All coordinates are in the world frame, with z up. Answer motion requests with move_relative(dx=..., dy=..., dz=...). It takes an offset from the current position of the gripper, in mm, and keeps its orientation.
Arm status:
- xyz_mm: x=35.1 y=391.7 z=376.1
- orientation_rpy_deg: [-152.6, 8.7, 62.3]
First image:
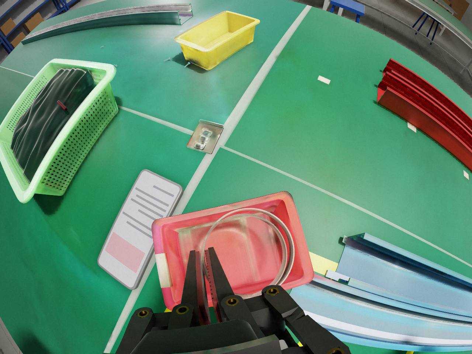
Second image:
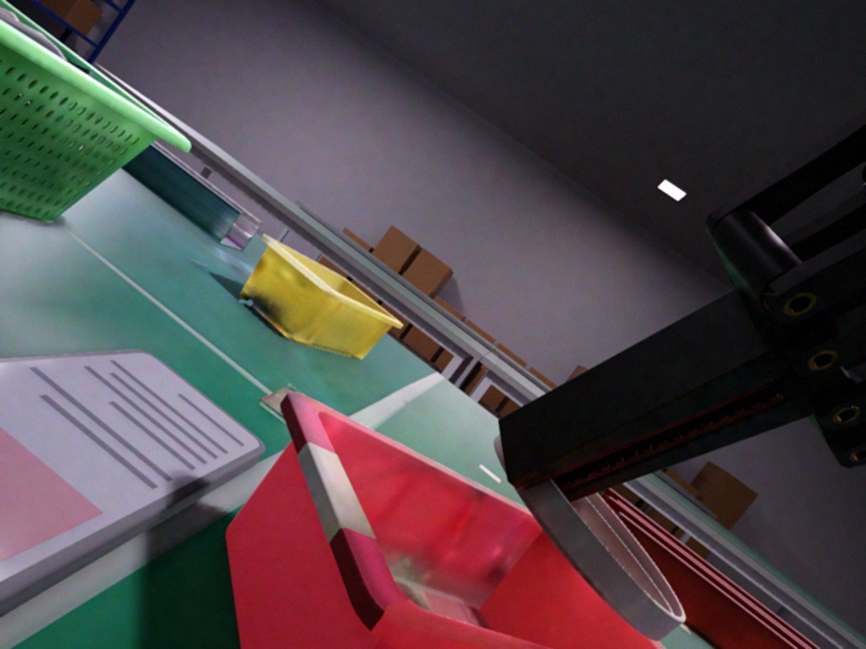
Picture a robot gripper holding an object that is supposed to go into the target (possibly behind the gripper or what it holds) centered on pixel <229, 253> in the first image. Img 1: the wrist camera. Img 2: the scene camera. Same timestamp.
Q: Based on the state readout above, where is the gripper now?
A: x=35.1 y=391.7 z=376.1
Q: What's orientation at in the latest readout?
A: [-152.6, 8.7, 62.3]
